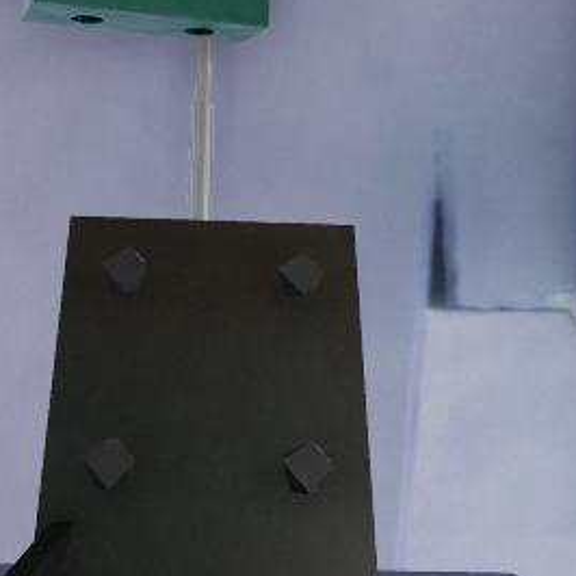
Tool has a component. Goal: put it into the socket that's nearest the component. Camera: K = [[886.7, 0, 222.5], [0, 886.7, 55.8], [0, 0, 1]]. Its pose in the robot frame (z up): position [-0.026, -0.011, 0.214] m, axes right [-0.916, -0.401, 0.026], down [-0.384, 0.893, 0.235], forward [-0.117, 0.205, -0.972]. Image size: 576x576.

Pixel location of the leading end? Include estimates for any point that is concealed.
(205, 38)
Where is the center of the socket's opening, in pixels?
(199, 31)
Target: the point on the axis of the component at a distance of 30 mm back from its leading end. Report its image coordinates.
(200, 171)
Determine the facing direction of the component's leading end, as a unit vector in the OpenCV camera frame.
[0.02, -0.91, 0.42]
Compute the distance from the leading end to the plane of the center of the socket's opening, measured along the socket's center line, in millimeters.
1.0 mm
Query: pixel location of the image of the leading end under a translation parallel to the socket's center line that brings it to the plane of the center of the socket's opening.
(205, 34)
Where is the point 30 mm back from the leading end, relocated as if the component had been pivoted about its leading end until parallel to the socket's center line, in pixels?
(201, 177)
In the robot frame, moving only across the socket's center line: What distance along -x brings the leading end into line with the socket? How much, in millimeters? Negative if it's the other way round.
-1.6
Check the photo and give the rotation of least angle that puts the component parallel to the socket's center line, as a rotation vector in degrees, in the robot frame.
[-12, -5, 0]
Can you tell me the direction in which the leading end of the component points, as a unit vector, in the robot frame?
[0.28, -0.73, -0.62]
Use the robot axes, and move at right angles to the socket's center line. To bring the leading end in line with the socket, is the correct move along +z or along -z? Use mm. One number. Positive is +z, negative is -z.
1.8
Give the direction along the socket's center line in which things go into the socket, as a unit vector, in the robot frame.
[0.33, -0.84, -0.44]
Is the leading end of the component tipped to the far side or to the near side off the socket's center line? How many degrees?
far side, 13°
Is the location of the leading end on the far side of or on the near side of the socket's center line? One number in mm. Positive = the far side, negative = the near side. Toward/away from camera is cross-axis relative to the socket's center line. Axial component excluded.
2.0
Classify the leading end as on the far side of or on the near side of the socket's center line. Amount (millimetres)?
far side, 2.0 mm
